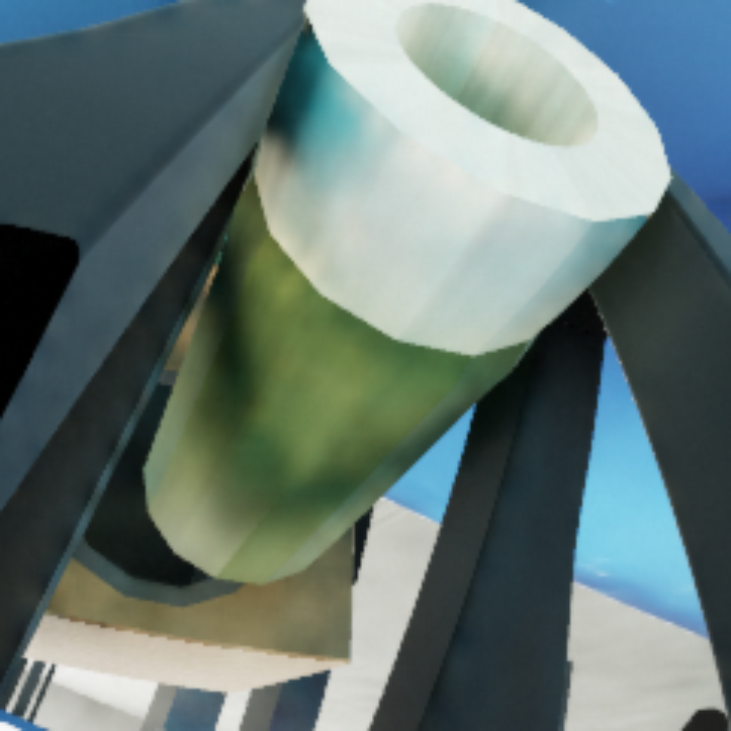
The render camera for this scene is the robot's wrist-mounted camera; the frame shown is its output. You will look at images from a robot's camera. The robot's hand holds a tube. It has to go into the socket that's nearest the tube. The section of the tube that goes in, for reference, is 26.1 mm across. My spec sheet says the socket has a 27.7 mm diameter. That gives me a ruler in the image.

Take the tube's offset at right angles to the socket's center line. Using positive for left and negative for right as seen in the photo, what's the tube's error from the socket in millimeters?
-9 mm

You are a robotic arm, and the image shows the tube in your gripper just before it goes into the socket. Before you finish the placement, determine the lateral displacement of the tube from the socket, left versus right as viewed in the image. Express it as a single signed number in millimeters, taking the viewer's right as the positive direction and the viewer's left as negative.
+9 mm

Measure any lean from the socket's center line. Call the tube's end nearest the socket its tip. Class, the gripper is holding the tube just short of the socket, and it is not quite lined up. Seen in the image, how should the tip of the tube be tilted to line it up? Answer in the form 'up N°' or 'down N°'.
up 3.2°

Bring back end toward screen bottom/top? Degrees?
Toward screen bottom, 3.2°

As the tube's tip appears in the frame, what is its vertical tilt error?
Tip tilted down

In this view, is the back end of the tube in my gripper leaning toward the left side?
Yes
